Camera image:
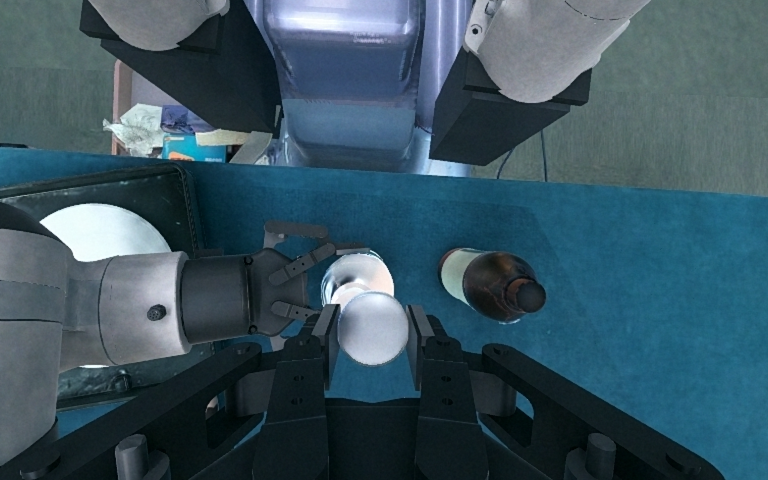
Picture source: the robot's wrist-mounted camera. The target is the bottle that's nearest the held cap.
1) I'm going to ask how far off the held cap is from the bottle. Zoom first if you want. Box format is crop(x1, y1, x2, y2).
crop(320, 250, 440, 370)
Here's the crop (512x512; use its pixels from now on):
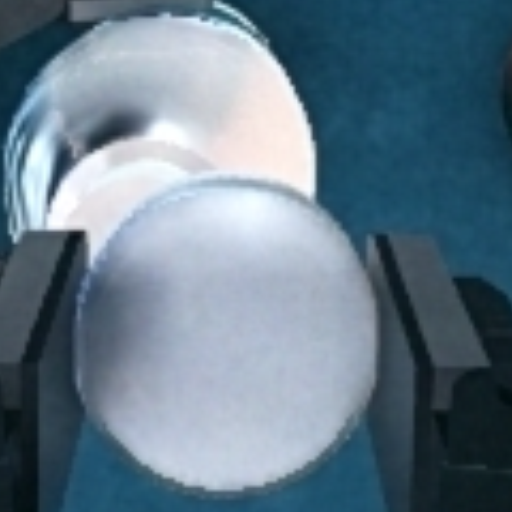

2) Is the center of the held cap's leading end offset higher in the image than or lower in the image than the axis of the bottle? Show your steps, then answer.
Leading end at (226, 305), bottle at (139, 260)
Gap along the axis ≈ 43.7 mm
Pushed straight on, it lands at (224, 230)
Its miss has a component of 29.6 px up in the image
Scale that way ≈ 6.68 px/mm
Offset = 29.6 / 6.68 = 4.4 mm
=> higher

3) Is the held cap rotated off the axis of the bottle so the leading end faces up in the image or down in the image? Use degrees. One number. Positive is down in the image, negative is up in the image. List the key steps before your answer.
Leading end at (226, 305)
10 mm back along its center line: (226, 329)
If it were straight, that would be at (227, 328)
The difference has a component of 1.0 px down in the image
At about 9.06 px/mm, that's 1.0 / 9.06 = 0.1 mm
Its rear end leans asin(0.1 / 10) = 1° that way, so its leading end points up in the image
=> -1

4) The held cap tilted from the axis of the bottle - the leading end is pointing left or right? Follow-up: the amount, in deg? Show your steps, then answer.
Leading end at (226, 305)
10 mm back along its center line: (226, 329)
If it were straight, that would be at (227, 328)
The difference has a component of 0.9 px left
At about 9.06 px/mm, that's 0.9 / 9.06 = 0.1 mm
Its rear end leans asin(0.1 / 10) = 1° that way, so its leading end points right
=> 1° right

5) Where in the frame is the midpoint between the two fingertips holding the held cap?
(227, 336)

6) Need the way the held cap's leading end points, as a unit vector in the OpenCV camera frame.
[-0.03, -0.01, 1.00]

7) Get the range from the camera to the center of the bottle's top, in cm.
20.9 cm

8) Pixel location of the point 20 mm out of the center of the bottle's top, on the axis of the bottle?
(131, 293)

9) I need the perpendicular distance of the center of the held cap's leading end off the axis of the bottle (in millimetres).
13.4
